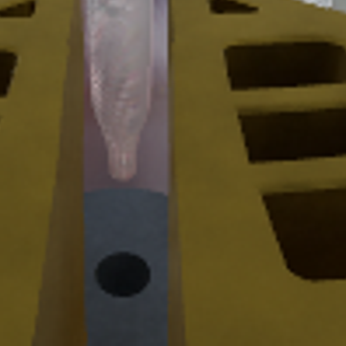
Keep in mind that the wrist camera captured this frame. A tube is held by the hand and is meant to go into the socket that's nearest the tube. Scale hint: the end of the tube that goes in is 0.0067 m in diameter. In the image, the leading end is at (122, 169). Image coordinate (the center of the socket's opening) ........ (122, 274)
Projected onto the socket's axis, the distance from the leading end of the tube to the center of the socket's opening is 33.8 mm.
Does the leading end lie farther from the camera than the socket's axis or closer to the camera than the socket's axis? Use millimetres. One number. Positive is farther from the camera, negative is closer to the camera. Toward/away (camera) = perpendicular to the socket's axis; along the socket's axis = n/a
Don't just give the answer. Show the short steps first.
Leading end at (122, 169), socket at (122, 274)
Gap along the axis ≈ 33.8 mm
Pushed straight in, it lands at (124, 285)
Its miss has a component of 11.6 px closer to the camera
Scale that way ≈ 5.33 px/mm
Offset = 11.6 / 5.33 = 2.2 mm
So: -2.2

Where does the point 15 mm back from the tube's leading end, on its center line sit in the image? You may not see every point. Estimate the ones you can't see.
(121, 95)

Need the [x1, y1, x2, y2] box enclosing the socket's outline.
[95, 252, 150, 297]

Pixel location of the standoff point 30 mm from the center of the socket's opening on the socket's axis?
(121, 172)
